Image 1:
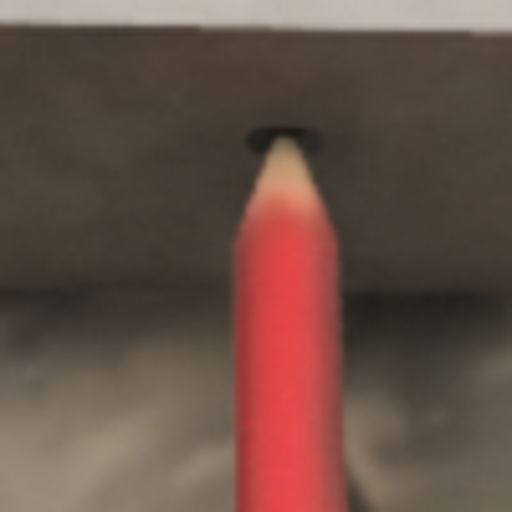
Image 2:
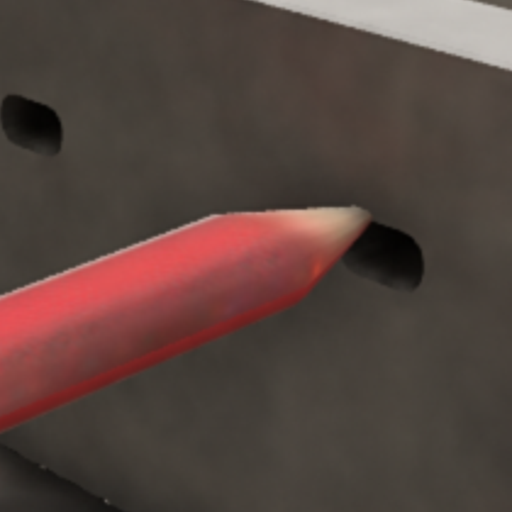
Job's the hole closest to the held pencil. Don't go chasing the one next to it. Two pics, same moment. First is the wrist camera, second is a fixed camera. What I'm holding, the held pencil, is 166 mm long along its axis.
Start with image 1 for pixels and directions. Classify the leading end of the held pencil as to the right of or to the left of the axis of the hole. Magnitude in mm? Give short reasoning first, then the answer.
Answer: Leading end at (284, 140), hole at (285, 142)
Gap along the axis ≈ 3.0 mm
Pushed straight in, it lands at (284, 120)
Its miss has a component of 1.1 px to the left
Scale that way ≈ 7.61 px/mm
Offset = 1.1 / 7.61 = 0.1 mm
Final answer: 0.1 mm left
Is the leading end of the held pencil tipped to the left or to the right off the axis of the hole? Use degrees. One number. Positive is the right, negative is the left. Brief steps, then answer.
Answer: Leading end at (284, 140)
30 mm back along its center line: (288, 356)
If it were straight, that would be at (282, 352)
The difference has a component of 6.2 px to the right
At about 8.35 px/mm, that's 6.2 / 8.35 = 0.7 mm
Its tail end leans asin(0.7 / 30) = 1° that way, so its leading end points to the left
Final answer: -1
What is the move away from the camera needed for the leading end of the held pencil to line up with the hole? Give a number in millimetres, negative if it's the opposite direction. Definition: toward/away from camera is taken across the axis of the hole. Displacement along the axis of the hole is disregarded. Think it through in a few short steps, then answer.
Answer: Image 1: leading end at (284, 140), hole at (285, 142)
Image 2: leading end at (361, 215), hole at (379, 253)
Let g be the gap along the axis, d the offset away from image 1's camera, and s the offset to the right in image 1
s ≈ -0.1 mm
In image 1 it looks -0.3 mm out along the axis: 0.81 g + 0.58 d = -0.3
In image 2 it looks -4.0 mm across the axis (down is positive): 0.84 d + 0.54 s = -4.0
Solving: g = 3.0 mm, d = -4.7 mm
Final answer: 4.7
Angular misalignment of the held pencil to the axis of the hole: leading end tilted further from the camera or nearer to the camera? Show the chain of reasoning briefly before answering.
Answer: Leading end at (284, 140)
30 mm back along its center line: (288, 356)
If it were straight, that would be at (282, 352)
The difference has a component of 4.1 px further from the camera
At about 3.53 px/mm, that's 4.1 / 3.53 = 1.2 mm
Its tail end leans asin(1.2 / 30) = 2° that way, so its leading end points nearer to the camera
Final answer: Nearer
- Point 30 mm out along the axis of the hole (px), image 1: (283, 346)
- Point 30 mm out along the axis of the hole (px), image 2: (152, 333)
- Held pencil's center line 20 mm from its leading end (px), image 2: (214, 274)
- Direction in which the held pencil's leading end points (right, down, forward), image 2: [0.75, -0.21, 0.63]
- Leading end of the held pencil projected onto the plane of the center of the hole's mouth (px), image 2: (382, 208)
